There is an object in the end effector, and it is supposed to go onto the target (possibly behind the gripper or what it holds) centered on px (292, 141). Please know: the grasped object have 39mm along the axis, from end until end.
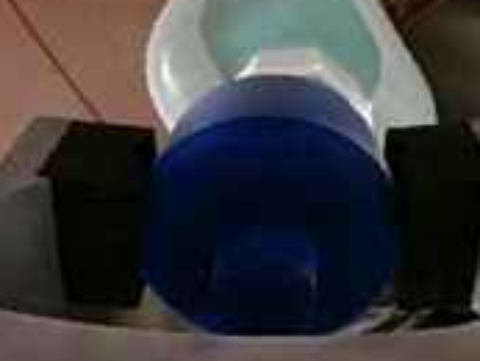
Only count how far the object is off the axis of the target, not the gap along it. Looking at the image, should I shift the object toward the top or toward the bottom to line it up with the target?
Shift it toward the top of the image.
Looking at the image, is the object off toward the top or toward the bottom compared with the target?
It's off toward the bottom of the image.
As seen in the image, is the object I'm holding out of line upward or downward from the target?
downward
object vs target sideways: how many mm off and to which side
3 mm, left
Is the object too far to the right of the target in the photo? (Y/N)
N
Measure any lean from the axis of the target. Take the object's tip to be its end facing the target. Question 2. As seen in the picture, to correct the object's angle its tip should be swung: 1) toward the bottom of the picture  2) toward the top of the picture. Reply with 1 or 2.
1
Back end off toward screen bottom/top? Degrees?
Toward screen bottom, 3°
